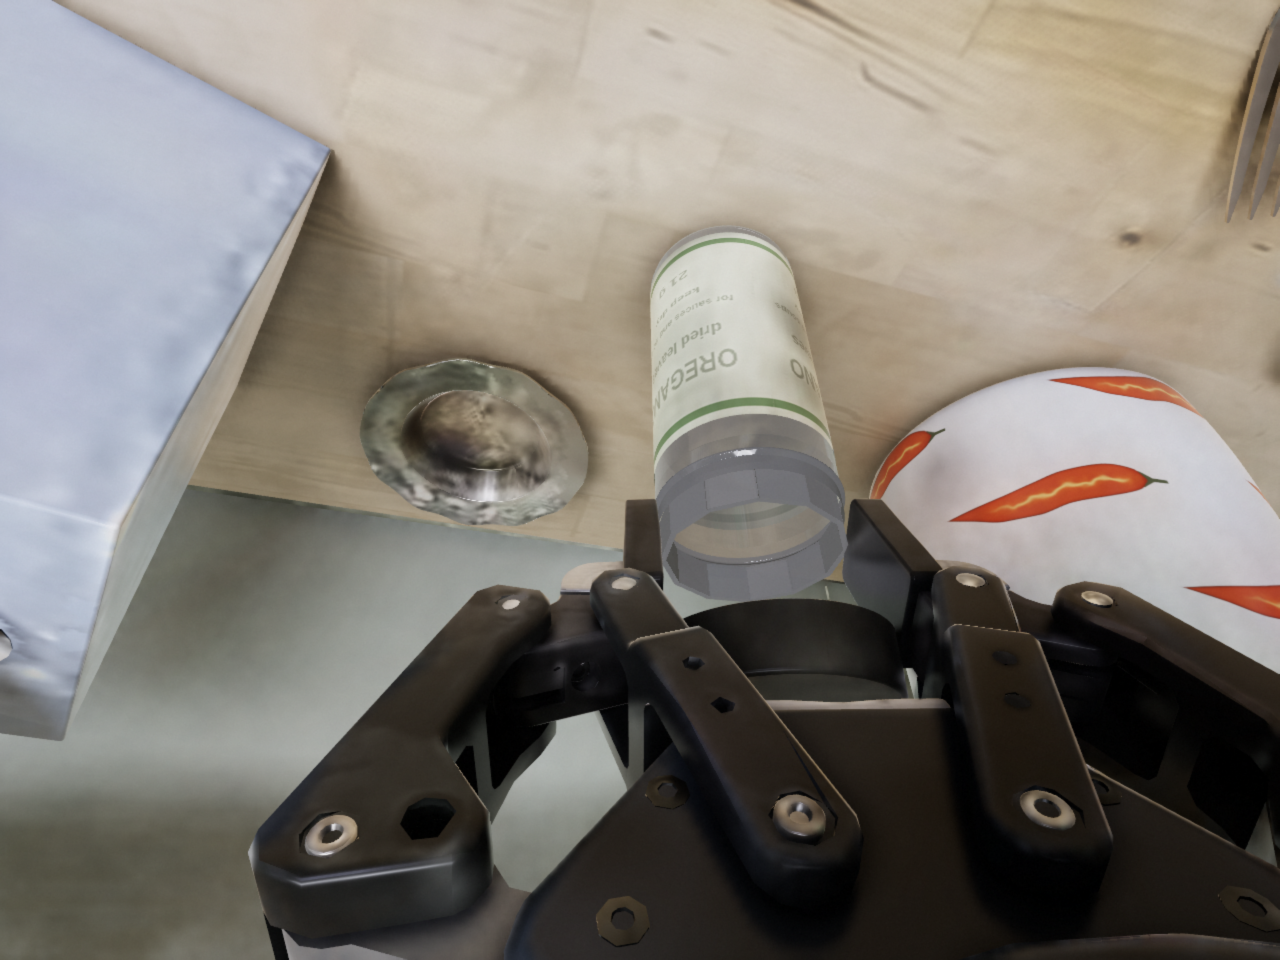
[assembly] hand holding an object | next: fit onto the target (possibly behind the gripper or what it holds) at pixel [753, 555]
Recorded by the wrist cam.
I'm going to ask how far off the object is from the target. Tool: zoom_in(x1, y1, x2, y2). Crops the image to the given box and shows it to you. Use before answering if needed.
zoom_in(540, 330, 990, 780)
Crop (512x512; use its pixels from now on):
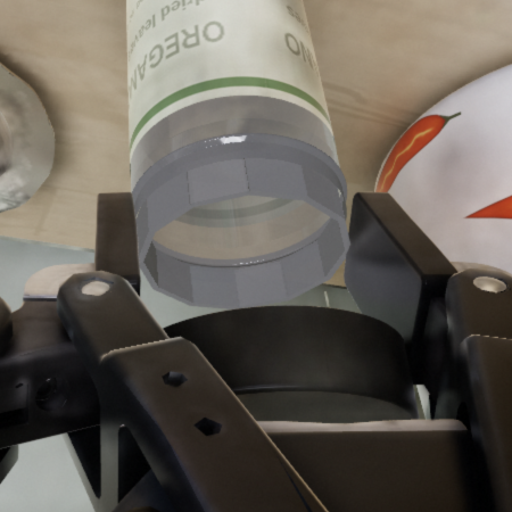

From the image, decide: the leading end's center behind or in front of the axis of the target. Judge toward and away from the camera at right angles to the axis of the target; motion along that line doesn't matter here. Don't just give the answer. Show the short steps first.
Leading end at x=262, y=361, target at x=243, y=256
Gap along the axis ≈ 26.7 mm
Pushed straight on, it lands at x=244, y=240
Its miss has a component of 15.7 px toward the viewer
Scale that way ≈ 2.68 px/mm
Offset = 15.7 / 2.68 = 5.9 mm
=> in front

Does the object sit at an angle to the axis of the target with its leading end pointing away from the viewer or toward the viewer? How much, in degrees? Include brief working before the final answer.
Leading end at x=262, y=361
10 mm back along its center line: x=268, y=415
If it were straight, that would be at x=269, y=413
The difference has a component of 2.3 px away from the viewer
At about 2.26 px/mm, that's 2.3 / 2.26 = 1.0 mm
Its tail end leans asin(1.0 / 10) = 6° that way, so its leading end points toward the viewer
=> toward, 6 deg

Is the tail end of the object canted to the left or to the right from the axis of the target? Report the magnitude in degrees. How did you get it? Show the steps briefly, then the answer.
Leading end at x=262, y=361
10 mm back along its center line: x=268, y=415
If it were straight, that would be at x=269, y=413
The difference has a component of 1.5 px to the left
At about 5.75 px/mm, that's 1.5 / 5.75 = 0.3 mm
Its tail end leans asin(0.3 / 10) = 2° that way, so its leading end points to the right
=> left, 2 deg
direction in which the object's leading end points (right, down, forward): [-0.02, -0.84, 0.55]
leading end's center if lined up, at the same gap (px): x=260, y=375
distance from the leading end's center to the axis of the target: 5.9 mm
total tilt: 6 deg
